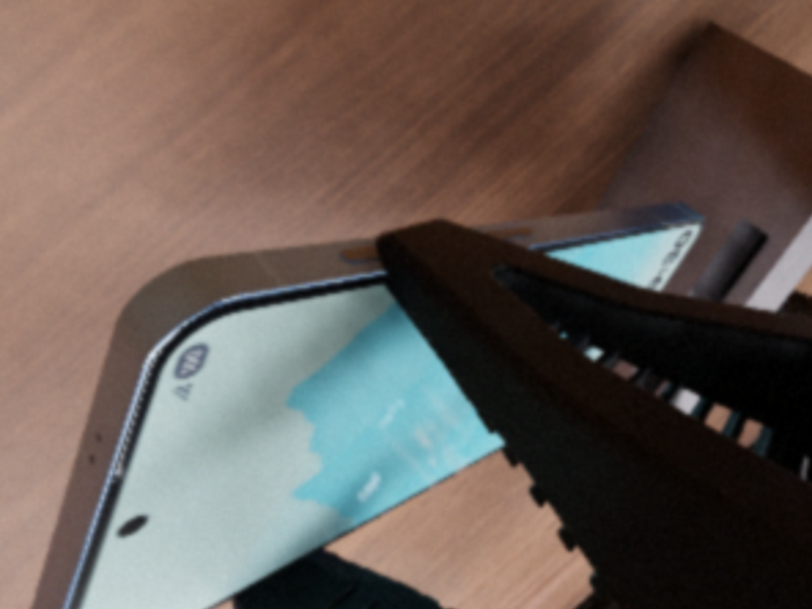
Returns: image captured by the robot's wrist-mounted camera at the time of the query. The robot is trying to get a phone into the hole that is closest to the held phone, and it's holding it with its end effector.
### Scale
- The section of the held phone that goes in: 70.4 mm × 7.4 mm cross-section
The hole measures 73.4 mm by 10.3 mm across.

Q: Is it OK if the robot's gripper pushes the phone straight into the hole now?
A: Not yet. Swing the phone's tail end 8° up in the image and 7° away from the camera, pivoting on its leading end. Move the phone 4.7 mm down in the image. Then guide it straight in.
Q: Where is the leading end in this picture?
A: (636, 306)
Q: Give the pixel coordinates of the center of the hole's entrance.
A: (688, 319)
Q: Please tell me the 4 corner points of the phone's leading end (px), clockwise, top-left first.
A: (684, 210), (706, 226), (593, 393), (575, 376)
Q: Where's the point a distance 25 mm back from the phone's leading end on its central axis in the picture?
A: (593, 322)
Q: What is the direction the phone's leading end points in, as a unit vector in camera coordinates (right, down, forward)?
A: [0.61, -0.02, 0.79]
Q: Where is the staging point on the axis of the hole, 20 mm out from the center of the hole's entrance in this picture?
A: (653, 322)
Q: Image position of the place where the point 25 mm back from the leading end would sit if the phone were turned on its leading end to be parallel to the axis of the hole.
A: (582, 308)
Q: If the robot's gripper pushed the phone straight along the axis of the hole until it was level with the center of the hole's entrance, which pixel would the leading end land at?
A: (686, 304)
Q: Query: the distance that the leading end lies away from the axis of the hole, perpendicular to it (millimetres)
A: 4.8 mm
